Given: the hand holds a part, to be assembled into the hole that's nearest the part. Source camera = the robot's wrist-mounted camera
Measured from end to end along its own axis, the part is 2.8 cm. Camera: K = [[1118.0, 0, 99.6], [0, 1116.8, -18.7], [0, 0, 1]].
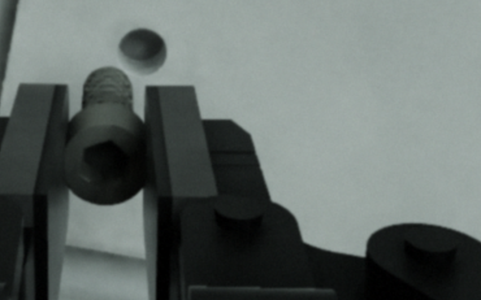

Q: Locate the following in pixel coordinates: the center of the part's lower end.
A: (108, 89)
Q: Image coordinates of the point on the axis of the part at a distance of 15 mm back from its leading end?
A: (106, 127)
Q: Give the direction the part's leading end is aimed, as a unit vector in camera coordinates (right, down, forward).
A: [0.02, -0.28, 0.96]
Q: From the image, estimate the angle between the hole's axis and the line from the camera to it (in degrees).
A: 17
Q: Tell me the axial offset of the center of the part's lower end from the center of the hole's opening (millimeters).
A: 21.3
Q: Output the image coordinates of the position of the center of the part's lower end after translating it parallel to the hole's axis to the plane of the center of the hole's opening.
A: (108, 51)
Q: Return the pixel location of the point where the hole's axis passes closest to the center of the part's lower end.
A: (145, 91)
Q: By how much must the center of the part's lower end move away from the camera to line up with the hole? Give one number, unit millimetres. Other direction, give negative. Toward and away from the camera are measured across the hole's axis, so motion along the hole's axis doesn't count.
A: 0.6
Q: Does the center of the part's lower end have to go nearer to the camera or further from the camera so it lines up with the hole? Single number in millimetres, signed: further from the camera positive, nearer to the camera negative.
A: 0.6
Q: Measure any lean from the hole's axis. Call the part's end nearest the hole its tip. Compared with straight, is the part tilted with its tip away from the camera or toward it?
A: It's tilted with its tip toward the camera.
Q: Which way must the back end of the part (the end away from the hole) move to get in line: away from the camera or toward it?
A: Toward it
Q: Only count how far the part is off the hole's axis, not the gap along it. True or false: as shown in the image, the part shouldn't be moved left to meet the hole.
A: True
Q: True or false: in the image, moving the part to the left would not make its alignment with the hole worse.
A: False
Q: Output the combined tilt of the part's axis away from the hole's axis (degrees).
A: 3
